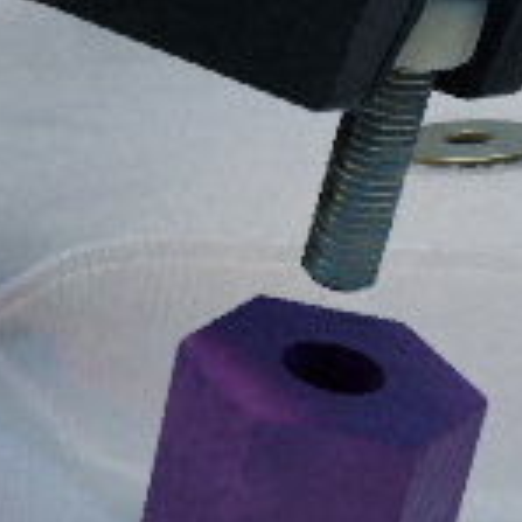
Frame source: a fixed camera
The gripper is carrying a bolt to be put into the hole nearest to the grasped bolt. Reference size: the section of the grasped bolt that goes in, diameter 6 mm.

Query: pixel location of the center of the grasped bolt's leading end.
(336, 276)
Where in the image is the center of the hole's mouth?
(333, 367)
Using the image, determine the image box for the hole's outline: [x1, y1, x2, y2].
[281, 341, 385, 395]
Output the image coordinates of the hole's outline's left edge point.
(281, 354)
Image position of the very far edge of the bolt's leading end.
(341, 258)
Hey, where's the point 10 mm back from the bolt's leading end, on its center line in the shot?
(367, 166)
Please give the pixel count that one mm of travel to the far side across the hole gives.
5.8
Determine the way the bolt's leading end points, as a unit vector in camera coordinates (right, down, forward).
[-0.14, 0.88, 0.46]
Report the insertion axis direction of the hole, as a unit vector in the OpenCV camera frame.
[-0.12, 0.91, 0.39]
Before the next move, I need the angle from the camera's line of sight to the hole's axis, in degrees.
62.6
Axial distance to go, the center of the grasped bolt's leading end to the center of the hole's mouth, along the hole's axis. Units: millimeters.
7 mm
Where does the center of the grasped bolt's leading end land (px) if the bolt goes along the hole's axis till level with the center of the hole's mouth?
(318, 355)
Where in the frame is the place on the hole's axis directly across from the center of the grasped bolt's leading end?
(352, 288)
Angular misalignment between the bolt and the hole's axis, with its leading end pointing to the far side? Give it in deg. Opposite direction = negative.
4.4
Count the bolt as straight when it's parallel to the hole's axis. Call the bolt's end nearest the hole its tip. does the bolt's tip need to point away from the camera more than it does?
no
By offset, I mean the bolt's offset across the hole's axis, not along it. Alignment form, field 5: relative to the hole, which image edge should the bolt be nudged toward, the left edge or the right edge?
Right edge
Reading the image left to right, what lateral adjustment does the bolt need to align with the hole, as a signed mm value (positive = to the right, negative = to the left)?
+1 mm
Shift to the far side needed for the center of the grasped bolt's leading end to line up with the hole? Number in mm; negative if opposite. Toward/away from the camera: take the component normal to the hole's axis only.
-1
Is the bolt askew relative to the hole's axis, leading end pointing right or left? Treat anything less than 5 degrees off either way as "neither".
neither
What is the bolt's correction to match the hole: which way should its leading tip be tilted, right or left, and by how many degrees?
Right, 2.3 degrees
